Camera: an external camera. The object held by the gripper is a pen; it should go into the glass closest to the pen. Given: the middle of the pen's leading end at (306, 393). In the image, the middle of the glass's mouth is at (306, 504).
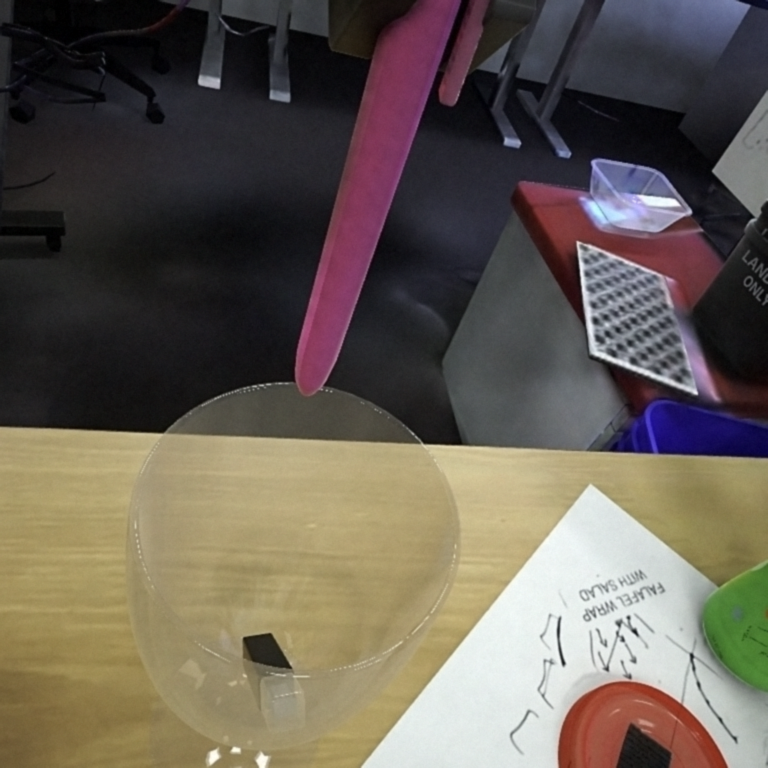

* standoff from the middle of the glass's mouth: 3 mm

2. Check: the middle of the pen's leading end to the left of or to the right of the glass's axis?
left
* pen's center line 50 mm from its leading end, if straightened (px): (344, 240)

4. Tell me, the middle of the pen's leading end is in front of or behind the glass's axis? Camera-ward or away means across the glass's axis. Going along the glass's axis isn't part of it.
behind

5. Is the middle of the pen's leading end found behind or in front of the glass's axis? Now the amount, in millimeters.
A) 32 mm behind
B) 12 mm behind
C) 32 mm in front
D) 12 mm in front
A
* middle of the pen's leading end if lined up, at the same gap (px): (308, 498)
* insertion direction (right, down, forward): [-0.25, 0.66, 0.71]

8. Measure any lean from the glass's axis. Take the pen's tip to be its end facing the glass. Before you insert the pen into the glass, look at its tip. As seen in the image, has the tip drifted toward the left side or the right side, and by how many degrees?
The left side, 2 degrees

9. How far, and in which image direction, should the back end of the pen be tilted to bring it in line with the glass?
2° to the left

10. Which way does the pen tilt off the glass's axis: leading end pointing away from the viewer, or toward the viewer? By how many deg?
away, 5 degrees
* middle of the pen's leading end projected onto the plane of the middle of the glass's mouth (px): (304, 399)
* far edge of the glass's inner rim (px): (335, 392)
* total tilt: 5 degrees
